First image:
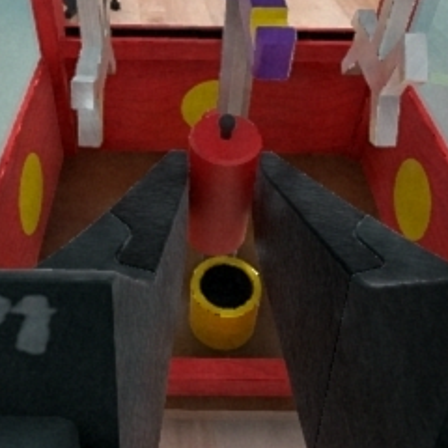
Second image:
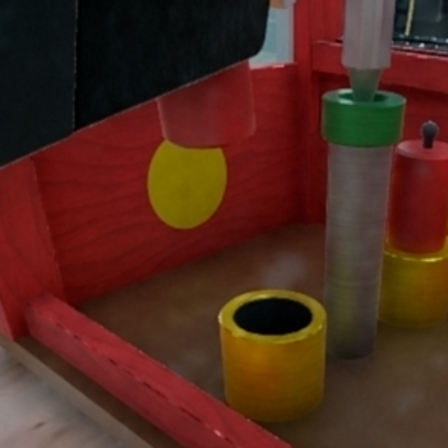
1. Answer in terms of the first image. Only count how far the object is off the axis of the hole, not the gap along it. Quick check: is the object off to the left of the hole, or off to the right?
It's off to the left.
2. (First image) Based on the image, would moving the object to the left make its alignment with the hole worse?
Yes
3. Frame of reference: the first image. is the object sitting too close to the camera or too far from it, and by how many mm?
too close to the camera, 8 mm
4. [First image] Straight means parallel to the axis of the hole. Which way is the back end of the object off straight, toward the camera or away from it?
Toward the camera, by 5°.
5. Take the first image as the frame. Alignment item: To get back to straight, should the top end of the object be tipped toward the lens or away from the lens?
The top end should be tipped 5° away from the lens.
